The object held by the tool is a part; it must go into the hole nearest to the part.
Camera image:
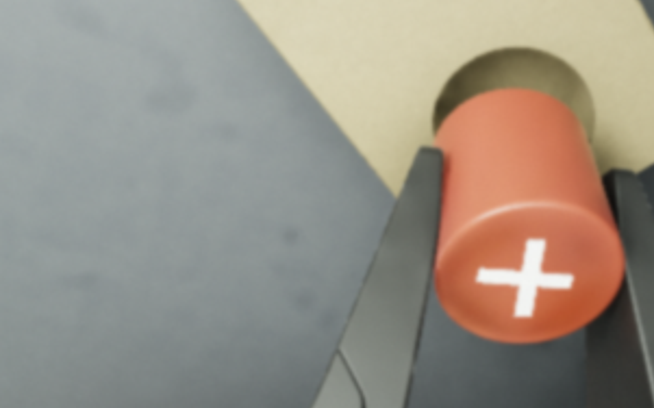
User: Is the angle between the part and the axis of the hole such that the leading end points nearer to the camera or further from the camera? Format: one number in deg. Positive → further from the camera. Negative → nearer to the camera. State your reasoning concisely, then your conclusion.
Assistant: Leading end at x=510, y=153
30 mm back along its center line: x=533, y=267
If it were straight, that would be at x=532, y=247
The difference has a component of 19.9 px further from the camera
At about 5.5 px/mm, that's 19.9 / 5.5 = 3.6 mm
Its back end leans asin(3.6 / 30) = 7° that way, so its leading end points nearer to the camera
Answer: -7
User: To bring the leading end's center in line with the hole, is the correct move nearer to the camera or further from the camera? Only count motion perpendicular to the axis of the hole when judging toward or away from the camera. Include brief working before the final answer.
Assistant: Leading end at x=510, y=153, hole at x=514, y=123
Gap along the axis ≈ 7.3 mm
Pushed straight in, it lands at x=505, y=136
Its miss has a component of 9.6 px further from the camera
Scale that way ≈ 4.7 px/mm
Offset = 9.6 / 4.7 = 2.0 mm
Answer: nearer
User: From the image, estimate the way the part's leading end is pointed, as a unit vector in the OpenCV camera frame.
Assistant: [-0.10, -0.54, 0.84]
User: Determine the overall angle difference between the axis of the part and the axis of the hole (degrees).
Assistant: 7 deg
